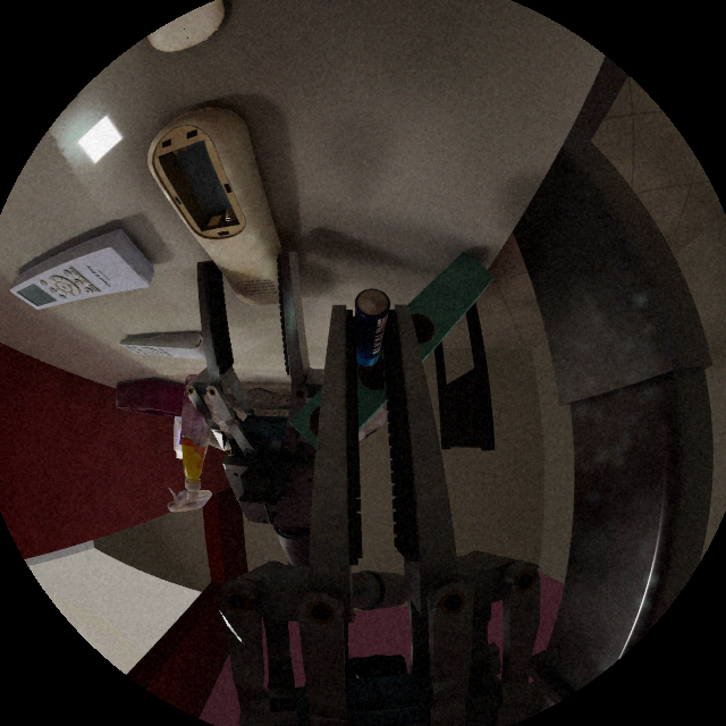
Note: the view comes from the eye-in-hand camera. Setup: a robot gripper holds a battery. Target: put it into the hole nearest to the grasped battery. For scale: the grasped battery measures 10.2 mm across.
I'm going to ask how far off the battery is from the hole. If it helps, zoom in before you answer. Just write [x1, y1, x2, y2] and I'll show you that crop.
[310, 310, 430, 430]
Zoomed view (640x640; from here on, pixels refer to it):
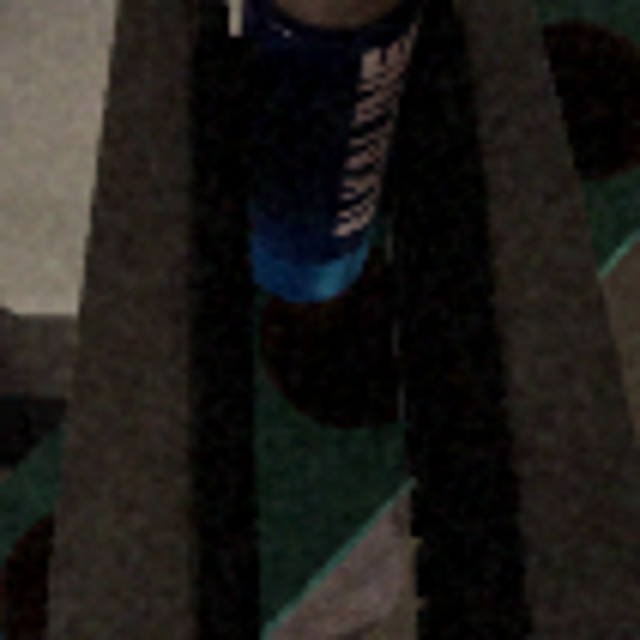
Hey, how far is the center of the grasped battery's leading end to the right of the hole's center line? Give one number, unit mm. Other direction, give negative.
-5.7
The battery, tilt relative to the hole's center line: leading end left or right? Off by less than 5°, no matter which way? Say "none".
none
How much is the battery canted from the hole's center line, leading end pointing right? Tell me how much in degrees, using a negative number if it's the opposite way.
1
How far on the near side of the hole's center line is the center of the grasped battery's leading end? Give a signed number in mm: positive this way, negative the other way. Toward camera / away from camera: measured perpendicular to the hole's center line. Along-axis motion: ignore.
-2.4
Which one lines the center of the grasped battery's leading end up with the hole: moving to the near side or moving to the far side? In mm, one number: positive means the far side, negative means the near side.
-2.4
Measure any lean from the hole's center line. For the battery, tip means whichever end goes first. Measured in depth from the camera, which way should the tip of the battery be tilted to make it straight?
Away from the camera
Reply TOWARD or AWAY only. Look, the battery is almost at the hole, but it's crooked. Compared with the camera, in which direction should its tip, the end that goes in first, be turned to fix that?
AWAY
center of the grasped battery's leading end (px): [304, 244]
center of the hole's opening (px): [353, 335]
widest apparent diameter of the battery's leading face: 127 px
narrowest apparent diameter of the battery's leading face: 118 px
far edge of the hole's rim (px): [370, 254]
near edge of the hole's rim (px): [336, 420]
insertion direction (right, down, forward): [-0.03, 0.28, 0.96]
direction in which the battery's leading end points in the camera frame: [-0.03, 0.33, 0.94]
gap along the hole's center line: 15.8 mm
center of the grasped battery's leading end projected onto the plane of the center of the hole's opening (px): [297, 298]
